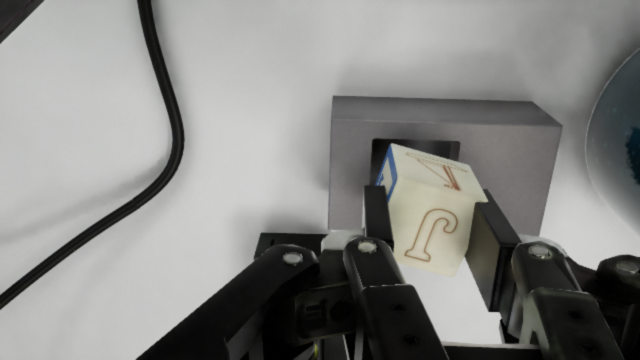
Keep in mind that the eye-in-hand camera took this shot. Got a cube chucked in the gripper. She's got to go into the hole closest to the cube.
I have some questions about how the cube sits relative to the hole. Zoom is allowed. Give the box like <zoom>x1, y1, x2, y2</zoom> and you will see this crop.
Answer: <zoom>330, 80, 500, 250</zoom>
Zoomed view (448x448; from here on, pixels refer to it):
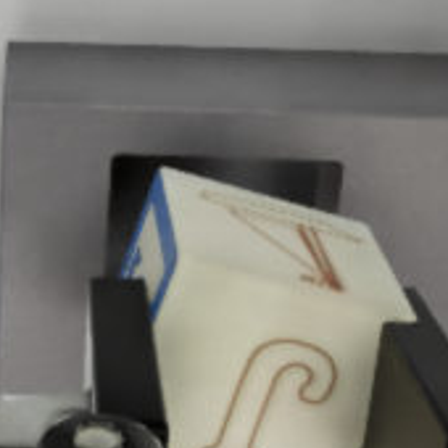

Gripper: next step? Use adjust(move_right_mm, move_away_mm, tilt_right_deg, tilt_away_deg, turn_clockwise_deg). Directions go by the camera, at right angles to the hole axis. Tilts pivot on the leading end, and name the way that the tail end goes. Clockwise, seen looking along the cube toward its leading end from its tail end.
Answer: adjust(-0.1, -0.3, 1, -1, -15)

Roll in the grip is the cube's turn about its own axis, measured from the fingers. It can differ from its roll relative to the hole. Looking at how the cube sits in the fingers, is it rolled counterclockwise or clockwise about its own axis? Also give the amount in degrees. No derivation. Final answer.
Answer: 15 deg clockwise

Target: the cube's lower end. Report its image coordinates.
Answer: (226, 287)

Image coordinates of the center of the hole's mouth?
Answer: (217, 262)

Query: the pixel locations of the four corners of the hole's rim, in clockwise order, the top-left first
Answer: (111, 153), (344, 161), (317, 364), (98, 356)

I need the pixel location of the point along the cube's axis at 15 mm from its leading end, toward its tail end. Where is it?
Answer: (240, 338)

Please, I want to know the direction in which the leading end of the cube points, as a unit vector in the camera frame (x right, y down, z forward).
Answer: [0.05, -0.42, 0.91]

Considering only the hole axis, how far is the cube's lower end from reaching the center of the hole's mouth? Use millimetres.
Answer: 8.2 mm

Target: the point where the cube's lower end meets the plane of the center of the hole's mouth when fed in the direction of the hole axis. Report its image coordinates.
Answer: (219, 263)

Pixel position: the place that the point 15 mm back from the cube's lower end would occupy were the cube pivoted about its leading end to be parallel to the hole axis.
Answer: (241, 336)

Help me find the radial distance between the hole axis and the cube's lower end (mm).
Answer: 0.3
